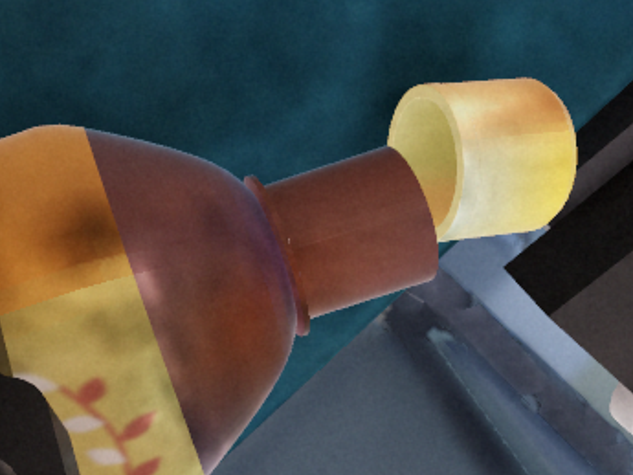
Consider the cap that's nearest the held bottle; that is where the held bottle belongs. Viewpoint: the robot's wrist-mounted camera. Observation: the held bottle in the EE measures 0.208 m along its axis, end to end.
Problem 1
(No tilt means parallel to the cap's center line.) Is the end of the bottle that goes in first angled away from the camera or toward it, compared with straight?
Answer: toward
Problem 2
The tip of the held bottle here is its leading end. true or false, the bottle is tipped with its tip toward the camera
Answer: true
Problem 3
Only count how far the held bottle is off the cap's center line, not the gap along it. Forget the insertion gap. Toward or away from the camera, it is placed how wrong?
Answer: Too much toward the camera
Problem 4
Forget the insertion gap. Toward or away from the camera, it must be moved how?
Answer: Away from the camera
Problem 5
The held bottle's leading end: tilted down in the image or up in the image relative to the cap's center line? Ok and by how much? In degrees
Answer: up, 13°
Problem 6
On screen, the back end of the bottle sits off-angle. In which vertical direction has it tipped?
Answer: Down
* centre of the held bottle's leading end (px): [406, 213]
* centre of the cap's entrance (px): [422, 164]
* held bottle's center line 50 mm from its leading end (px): [137, 303]
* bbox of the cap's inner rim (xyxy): [392, 97, 456, 230]
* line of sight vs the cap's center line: 63°
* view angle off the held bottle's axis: 73°
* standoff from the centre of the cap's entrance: 13.0 mm
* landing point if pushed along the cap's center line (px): [476, 206]
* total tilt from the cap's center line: 16°
